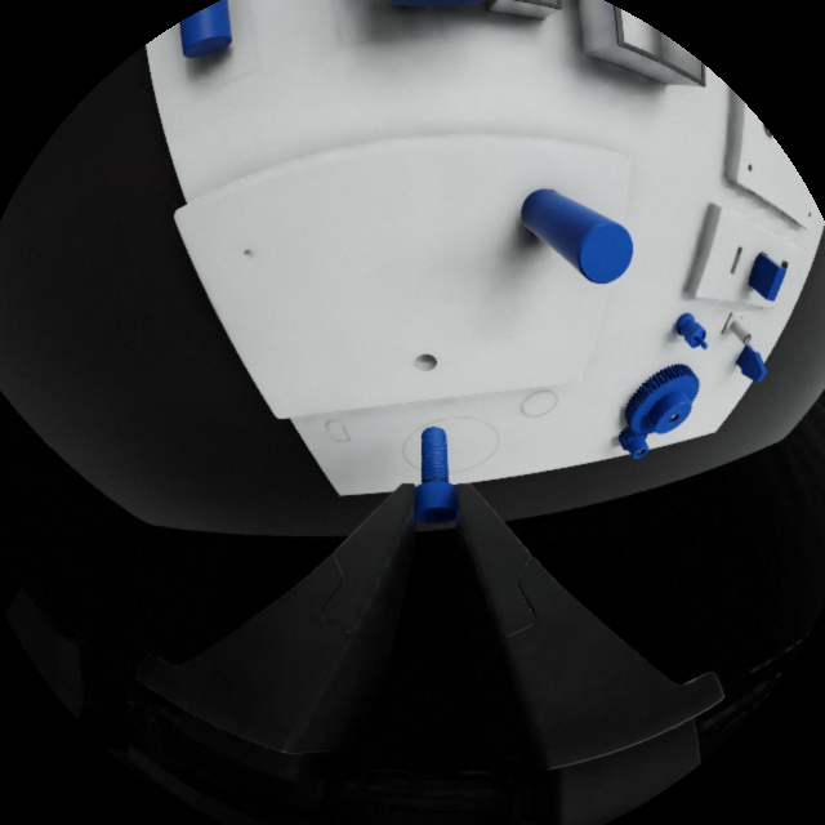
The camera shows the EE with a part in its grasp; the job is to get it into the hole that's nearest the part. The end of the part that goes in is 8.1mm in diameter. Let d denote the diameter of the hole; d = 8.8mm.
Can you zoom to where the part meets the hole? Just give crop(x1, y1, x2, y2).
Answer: crop(310, 320, 520, 530)
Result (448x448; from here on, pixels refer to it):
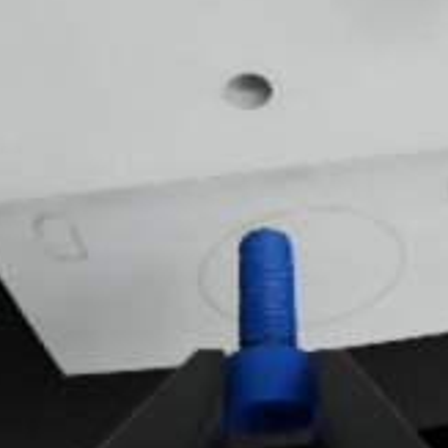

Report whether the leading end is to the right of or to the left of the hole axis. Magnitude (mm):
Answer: left, 0.5 mm

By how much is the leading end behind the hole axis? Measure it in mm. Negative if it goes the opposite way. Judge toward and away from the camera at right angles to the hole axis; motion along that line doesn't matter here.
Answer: 0.0

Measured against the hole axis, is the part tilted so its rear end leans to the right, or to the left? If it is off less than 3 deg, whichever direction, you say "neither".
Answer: left
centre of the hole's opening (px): [247, 93]
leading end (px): [265, 244]
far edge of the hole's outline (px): [250, 110]
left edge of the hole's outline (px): [223, 96]
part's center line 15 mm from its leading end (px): [267, 330]
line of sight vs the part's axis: 53 deg
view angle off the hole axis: 40 deg
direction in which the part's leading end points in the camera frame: [0.02, -0.76, 0.65]
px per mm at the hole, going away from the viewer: 4.0
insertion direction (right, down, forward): [-0.06, -0.75, 0.66]
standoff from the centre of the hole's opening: 35.6 mm
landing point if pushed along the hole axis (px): [245, 93]
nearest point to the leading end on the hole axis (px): [268, 244]
